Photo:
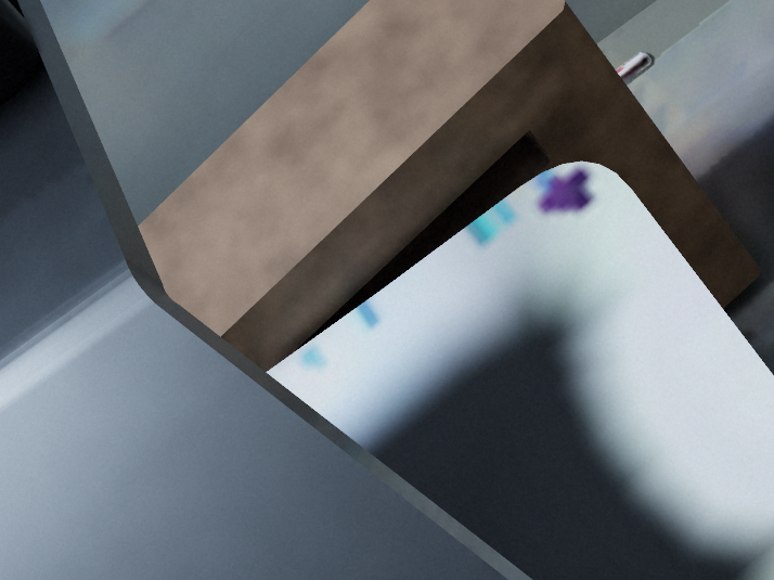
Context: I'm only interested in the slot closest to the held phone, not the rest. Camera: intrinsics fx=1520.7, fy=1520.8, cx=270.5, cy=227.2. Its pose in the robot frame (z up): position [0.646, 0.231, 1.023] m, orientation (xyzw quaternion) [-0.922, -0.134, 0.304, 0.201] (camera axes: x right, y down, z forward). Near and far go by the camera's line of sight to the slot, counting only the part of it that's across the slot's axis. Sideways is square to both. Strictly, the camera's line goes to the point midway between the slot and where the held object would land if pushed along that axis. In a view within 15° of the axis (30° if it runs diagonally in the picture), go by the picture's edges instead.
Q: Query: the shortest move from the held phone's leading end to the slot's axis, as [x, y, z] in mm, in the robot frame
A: [-3.3, -5.0, -2.4]
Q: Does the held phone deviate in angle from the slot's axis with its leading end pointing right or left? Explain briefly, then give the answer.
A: Leading end at (395, 297)
30 mm back along its center line: (484, 462)
If it were straight, that would be at (516, 444)
The difference has a component of 36.1 px left
At about 7.98 px/mm, that's 36.1 / 7.98 = 4.5 mm
Its tail end leans asin(4.5 / 30) = 9° that way, so its leading end points right
Final answer: right
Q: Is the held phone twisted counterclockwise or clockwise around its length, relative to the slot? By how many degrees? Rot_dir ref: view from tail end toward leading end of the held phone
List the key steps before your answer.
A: Across its leading end, its midline runs from (230, 417) to (570, 169)
Matched to the slot, that would run from (232, 418) to (569, 168)
So it's rolled about 1° clockwise
Final answer: clockwise, 1°
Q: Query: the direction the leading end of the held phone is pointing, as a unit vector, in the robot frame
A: [-0.75, 0.66, -0.05]
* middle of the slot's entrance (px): (358, 316)
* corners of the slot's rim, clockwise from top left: (166, 472), (529, 129), (554, 158), (201, 490)
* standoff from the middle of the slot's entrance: 3.6 mm
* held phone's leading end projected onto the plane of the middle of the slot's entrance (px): (382, 281)
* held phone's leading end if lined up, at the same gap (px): (371, 332)
